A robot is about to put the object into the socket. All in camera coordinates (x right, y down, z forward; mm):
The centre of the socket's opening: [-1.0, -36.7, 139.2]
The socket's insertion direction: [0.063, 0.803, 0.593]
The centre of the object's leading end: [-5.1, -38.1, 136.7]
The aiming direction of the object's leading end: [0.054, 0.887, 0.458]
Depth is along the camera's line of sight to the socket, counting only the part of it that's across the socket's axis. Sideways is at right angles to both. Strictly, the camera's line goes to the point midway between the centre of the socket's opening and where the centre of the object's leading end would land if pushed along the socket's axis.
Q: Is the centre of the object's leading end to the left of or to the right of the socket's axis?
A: Left
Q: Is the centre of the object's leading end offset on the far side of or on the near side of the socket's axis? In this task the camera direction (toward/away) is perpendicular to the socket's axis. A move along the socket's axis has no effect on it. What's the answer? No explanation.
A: Near side
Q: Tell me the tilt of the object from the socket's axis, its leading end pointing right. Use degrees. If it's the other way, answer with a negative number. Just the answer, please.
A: -0.9
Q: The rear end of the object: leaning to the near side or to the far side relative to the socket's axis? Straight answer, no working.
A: Far side
